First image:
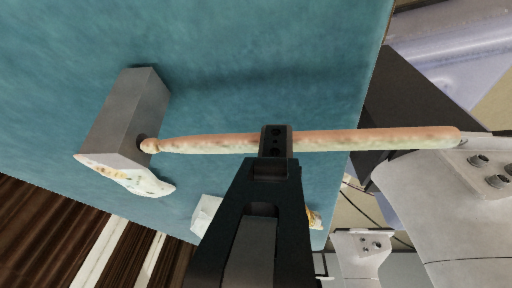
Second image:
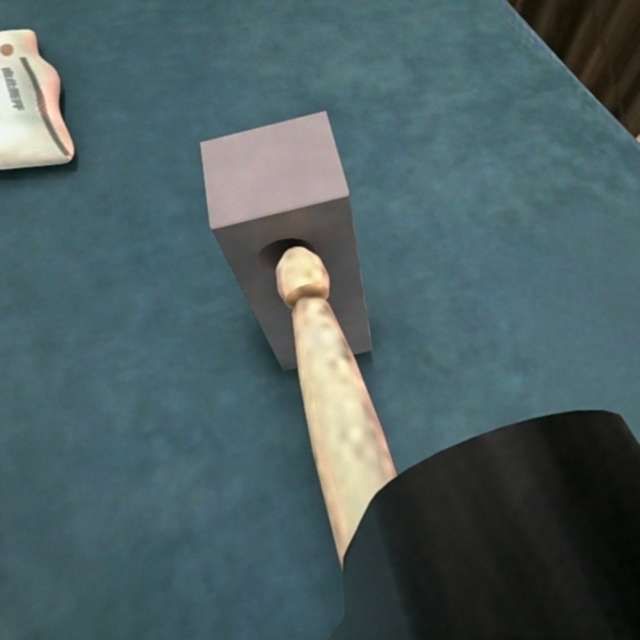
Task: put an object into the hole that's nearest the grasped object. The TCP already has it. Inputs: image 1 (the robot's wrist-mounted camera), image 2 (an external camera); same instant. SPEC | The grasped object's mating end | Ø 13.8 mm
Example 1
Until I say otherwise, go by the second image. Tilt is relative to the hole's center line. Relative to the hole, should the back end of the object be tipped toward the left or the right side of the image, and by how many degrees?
Toward the left side, 3 degrees

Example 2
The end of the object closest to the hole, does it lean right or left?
It leans left.

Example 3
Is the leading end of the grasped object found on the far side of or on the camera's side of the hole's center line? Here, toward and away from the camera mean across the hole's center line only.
camera's side

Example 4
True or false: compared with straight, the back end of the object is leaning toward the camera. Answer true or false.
true
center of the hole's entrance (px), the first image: [143, 142]
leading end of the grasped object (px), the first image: [141, 146]
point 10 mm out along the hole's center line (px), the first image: [153, 142]
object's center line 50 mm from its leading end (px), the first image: [195, 144]
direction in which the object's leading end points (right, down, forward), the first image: [-0.99, 0.03, 0.14]
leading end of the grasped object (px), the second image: [294, 250]
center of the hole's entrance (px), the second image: [286, 257]
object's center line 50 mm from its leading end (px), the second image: [340, 416]
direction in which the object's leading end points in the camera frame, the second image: [-0.24, -0.82, 0.52]
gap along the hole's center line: 2 mm
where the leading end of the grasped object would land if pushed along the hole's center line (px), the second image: [292, 244]
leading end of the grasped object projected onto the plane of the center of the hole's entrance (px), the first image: [139, 146]
